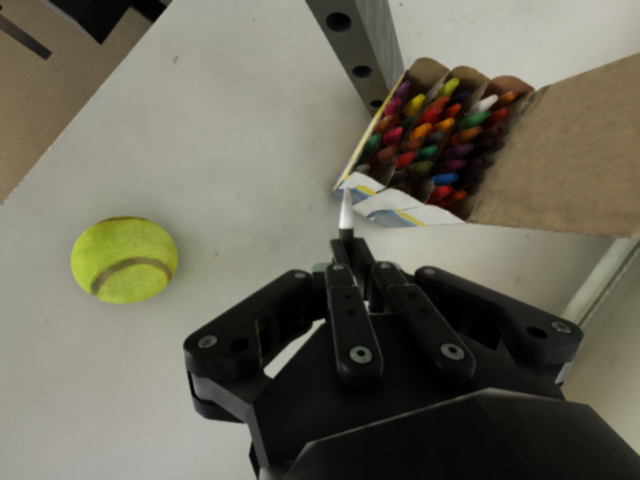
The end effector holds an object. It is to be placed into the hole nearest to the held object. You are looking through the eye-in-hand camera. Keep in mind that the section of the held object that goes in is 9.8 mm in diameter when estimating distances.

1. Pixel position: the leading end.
[347, 187]
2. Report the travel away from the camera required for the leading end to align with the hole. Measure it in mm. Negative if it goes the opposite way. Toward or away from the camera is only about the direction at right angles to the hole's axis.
5
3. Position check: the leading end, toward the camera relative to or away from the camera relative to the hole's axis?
toward
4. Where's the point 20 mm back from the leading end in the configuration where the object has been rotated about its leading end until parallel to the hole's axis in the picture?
[342, 220]
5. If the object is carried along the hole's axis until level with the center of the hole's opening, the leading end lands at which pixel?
[362, 66]
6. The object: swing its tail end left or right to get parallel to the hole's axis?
left
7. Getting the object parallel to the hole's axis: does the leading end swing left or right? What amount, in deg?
6.6° right
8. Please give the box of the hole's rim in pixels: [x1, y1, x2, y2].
[352, 65, 372, 77]
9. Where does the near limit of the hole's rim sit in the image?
[363, 65]
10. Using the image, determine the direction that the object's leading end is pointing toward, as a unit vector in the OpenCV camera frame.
[0.00, -0.99, -0.14]
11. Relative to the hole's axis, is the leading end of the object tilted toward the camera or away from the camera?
toward
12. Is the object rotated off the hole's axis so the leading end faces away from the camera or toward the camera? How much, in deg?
8.2° toward
